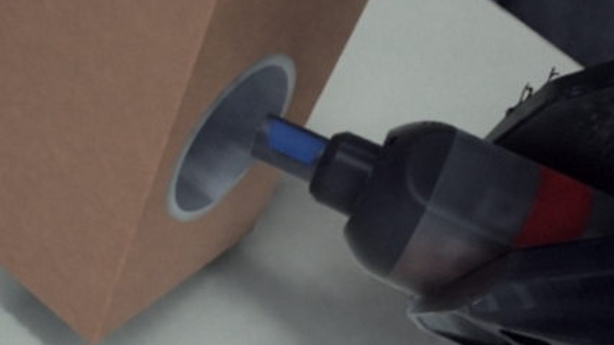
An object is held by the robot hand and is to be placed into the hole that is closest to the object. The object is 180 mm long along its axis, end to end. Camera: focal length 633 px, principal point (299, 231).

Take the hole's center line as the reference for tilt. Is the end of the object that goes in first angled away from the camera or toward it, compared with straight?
toward
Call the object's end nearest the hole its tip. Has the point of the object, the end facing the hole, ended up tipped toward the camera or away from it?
Toward the camera
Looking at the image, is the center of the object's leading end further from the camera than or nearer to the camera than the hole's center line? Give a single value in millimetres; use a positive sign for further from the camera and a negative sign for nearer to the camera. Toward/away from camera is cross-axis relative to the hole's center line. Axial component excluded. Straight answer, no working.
1.8
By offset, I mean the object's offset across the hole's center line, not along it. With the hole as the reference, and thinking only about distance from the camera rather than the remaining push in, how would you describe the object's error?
Further from the camera than the target
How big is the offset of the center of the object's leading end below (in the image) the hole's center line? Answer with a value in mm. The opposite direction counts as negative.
-4.4
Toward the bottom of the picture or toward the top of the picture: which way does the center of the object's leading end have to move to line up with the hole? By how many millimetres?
down, 4.4 mm
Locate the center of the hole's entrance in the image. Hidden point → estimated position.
(234, 141)
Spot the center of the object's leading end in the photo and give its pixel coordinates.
(259, 134)
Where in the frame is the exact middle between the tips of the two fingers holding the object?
(438, 240)
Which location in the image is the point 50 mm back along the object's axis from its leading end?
(477, 233)
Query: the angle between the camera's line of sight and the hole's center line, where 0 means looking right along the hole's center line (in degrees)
70.0°
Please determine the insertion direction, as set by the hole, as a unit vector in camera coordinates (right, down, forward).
[-0.78, -0.59, 0.18]
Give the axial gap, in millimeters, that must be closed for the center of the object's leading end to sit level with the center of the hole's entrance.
3.0 mm
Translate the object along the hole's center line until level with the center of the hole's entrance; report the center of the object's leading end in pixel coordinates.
(248, 126)
